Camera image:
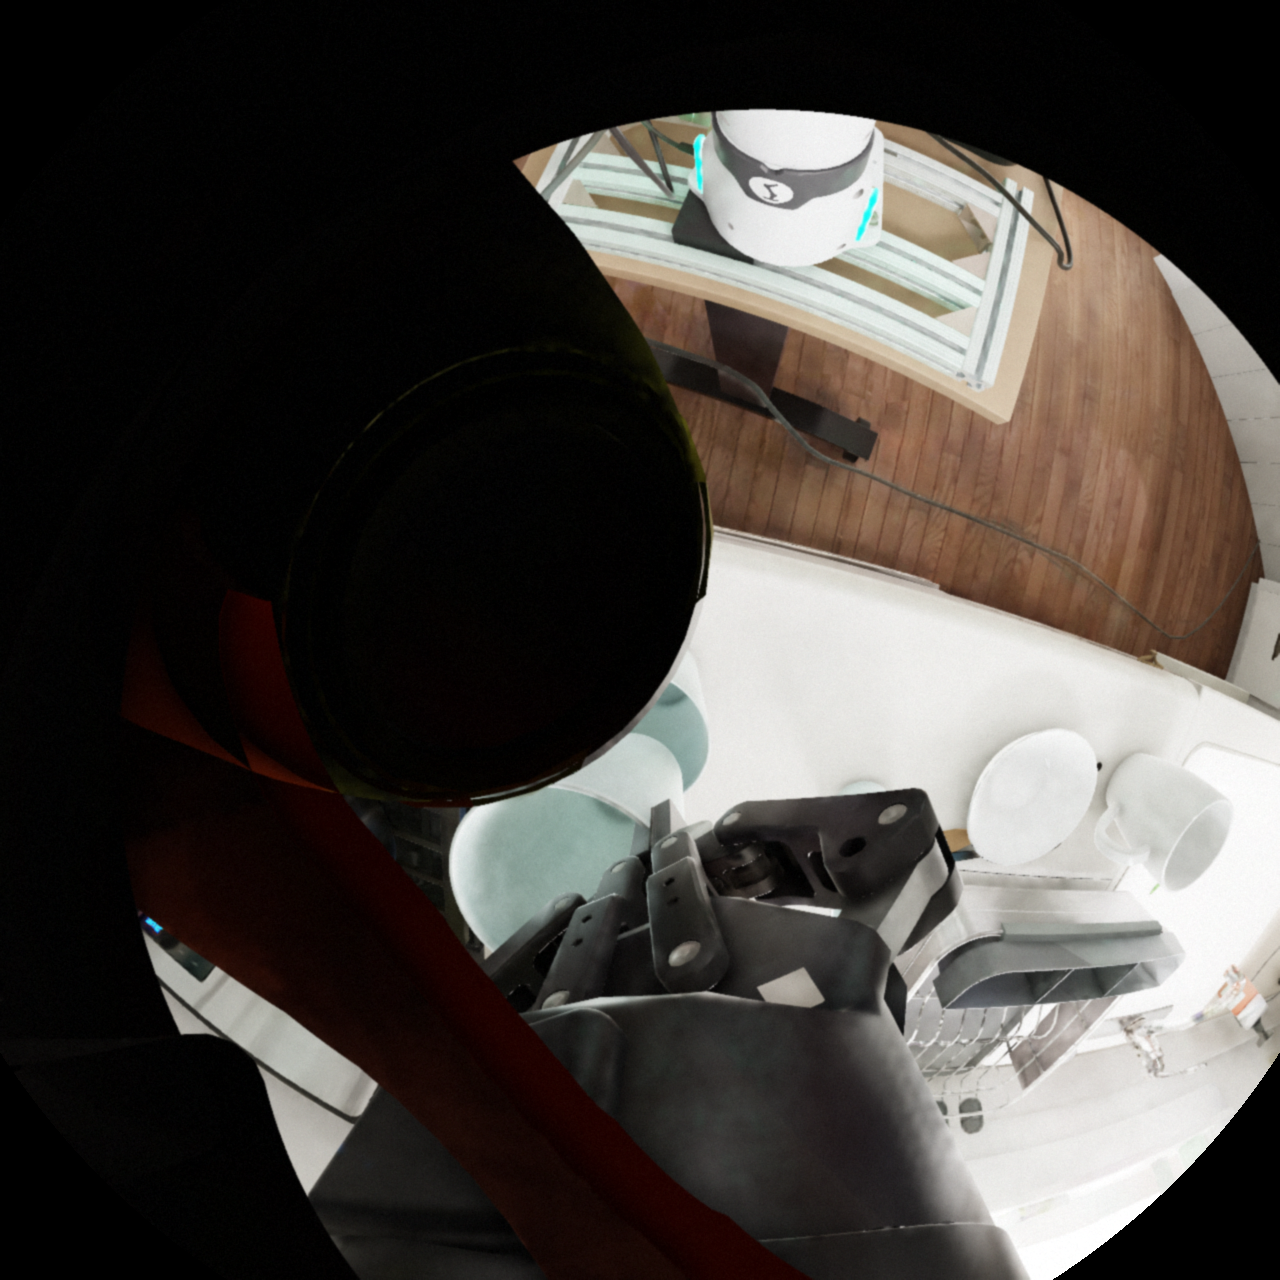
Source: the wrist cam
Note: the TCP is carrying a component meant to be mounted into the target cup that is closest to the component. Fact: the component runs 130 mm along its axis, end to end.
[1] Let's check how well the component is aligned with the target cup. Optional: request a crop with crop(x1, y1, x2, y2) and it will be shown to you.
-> crop(470, 560, 990, 1080)
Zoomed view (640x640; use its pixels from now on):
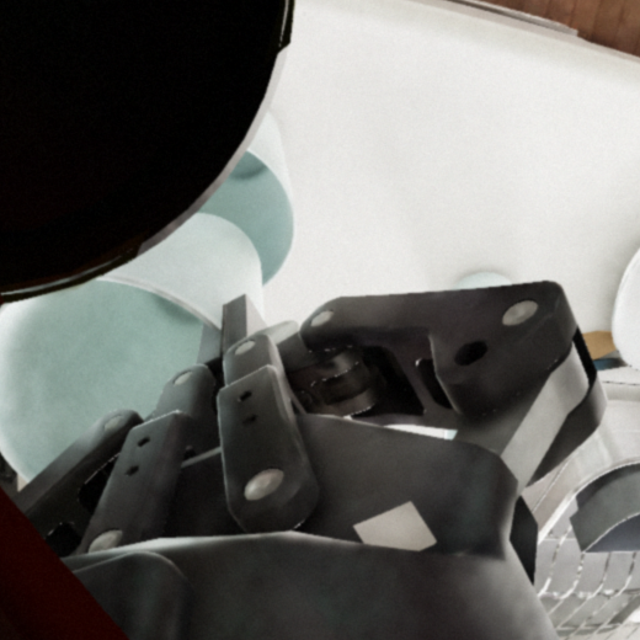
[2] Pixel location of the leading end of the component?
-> (201,269)
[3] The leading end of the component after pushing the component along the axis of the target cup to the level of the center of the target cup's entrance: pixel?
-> (204,261)
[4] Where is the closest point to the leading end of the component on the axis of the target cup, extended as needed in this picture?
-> (197,231)
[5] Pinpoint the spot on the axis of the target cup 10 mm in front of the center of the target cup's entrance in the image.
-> (196,233)
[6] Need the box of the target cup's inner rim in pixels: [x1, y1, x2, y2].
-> [112, 136, 292, 300]
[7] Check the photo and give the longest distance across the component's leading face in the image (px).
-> 119 px
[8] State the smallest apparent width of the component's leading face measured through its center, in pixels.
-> 108 px
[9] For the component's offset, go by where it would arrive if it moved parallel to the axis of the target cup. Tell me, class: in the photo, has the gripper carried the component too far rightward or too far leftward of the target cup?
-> It has carried it too far rightward.
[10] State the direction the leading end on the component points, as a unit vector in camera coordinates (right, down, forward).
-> [0.18, -0.08, 0.98]
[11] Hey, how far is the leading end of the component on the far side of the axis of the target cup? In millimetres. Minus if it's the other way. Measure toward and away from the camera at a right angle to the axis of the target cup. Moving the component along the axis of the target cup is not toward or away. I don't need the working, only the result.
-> 18.3
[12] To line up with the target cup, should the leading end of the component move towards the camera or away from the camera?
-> Towards
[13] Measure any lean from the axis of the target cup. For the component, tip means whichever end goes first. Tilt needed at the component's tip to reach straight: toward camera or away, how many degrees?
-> Toward, 9°
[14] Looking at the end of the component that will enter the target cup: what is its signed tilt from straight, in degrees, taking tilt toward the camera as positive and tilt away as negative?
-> -9°
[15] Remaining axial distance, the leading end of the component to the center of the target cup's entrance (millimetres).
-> 8.0 mm
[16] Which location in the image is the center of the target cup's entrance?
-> (200,223)
